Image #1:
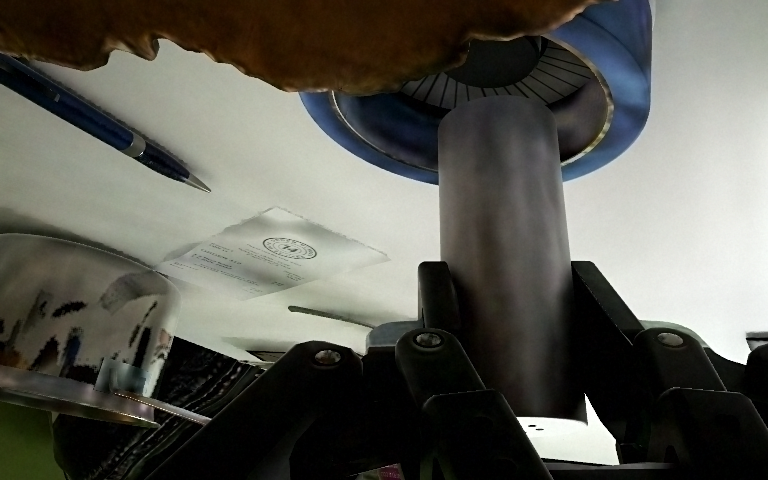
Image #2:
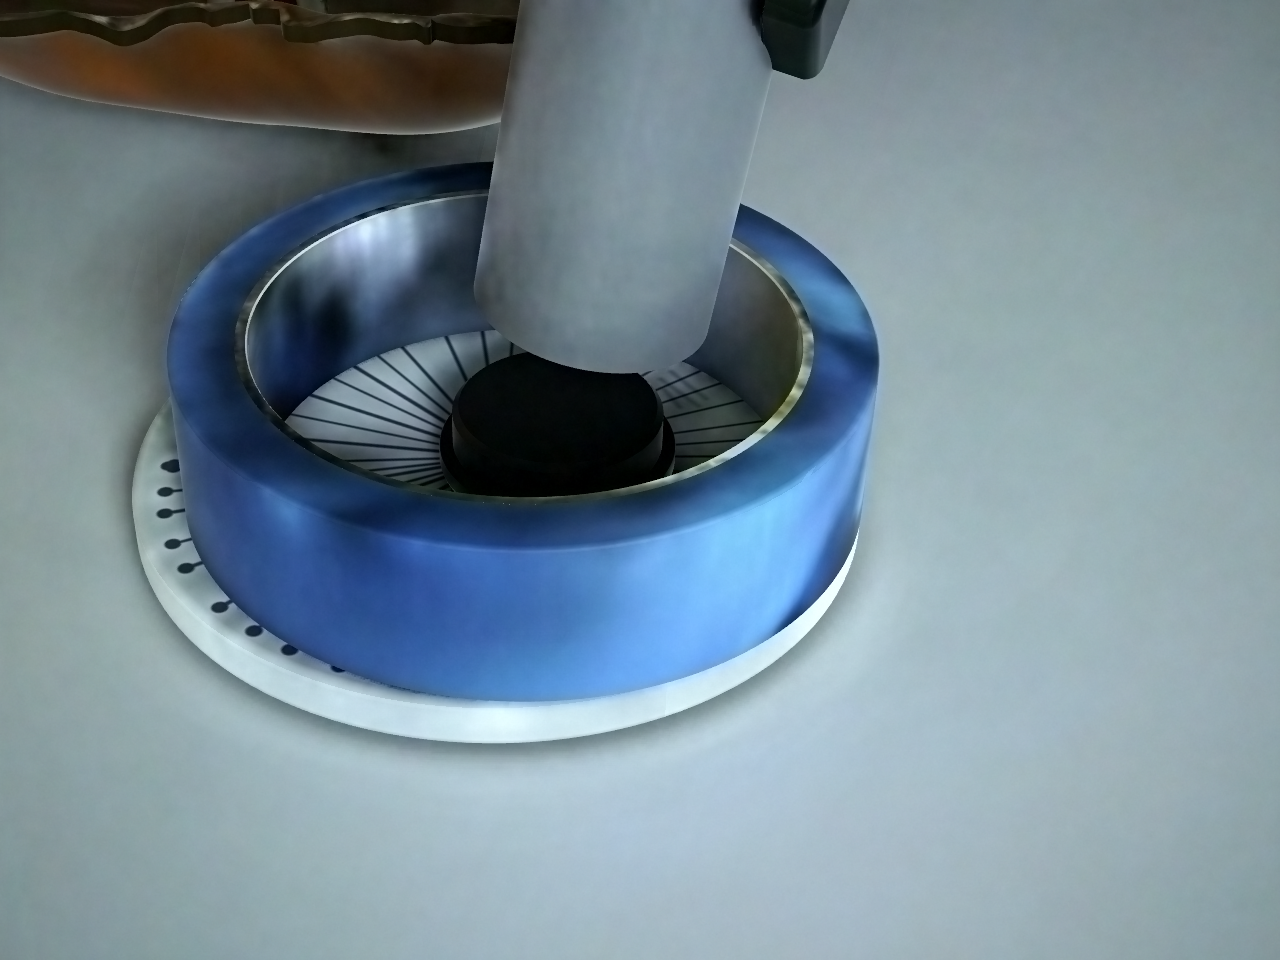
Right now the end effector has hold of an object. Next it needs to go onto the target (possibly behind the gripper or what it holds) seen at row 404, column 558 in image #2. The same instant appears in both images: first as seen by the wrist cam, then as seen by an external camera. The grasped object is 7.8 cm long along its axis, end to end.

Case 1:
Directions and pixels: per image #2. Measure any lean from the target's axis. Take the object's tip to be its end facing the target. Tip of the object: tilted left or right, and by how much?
Left by 9°
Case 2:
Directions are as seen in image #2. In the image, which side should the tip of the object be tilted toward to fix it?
Right
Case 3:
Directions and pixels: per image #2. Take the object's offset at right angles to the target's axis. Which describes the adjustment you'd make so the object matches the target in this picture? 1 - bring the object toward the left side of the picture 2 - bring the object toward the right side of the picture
1
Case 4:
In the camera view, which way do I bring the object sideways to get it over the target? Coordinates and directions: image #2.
To the left
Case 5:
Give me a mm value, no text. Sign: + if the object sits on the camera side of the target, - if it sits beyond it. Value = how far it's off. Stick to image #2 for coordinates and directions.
5.4
